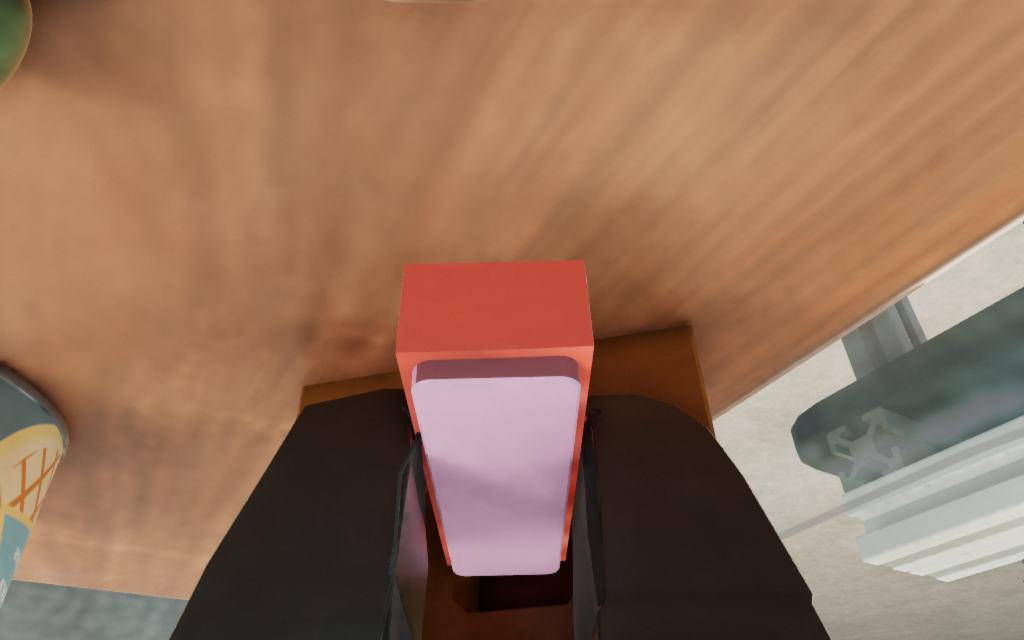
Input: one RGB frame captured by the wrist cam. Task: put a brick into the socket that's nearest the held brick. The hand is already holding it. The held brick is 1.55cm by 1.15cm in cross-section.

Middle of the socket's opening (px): (512,559)
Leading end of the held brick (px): (506,535)
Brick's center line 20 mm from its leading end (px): (502,468)
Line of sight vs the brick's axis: 21°
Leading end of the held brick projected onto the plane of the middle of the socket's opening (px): (511,543)
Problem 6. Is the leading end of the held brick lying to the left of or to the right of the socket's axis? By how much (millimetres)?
0 mm
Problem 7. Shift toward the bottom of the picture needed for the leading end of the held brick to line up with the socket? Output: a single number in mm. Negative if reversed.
2
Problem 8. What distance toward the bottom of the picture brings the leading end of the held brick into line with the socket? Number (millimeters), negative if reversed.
2
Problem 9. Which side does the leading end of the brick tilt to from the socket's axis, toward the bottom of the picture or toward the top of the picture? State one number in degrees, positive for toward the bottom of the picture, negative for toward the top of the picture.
1
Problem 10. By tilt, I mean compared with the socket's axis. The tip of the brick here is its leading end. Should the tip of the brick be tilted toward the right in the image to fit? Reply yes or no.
yes
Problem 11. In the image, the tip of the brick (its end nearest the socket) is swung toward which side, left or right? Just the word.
left
